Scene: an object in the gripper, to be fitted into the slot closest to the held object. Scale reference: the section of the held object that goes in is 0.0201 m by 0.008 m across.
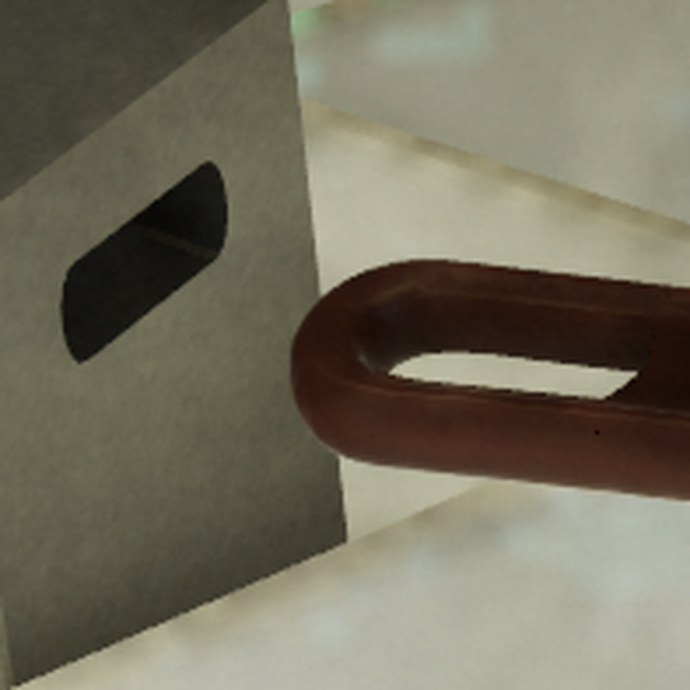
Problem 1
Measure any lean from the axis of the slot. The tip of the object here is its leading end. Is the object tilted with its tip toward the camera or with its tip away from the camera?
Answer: It's tilted 7° with its tip toward the camera.

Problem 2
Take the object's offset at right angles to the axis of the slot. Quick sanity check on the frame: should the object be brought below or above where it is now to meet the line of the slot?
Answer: Above

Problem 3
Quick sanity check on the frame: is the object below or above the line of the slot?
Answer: Below

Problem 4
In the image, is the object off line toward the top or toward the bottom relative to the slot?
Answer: Toward the bottom

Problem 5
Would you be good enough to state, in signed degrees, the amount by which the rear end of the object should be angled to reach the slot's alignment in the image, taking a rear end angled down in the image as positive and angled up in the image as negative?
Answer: +11°

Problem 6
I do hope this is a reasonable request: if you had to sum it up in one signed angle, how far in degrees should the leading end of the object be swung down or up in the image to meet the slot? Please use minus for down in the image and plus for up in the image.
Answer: +11°

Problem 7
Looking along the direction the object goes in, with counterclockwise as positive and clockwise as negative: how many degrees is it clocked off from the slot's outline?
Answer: 5°

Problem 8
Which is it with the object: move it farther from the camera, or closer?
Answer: Move it closer to the camera, 4.2 mm.
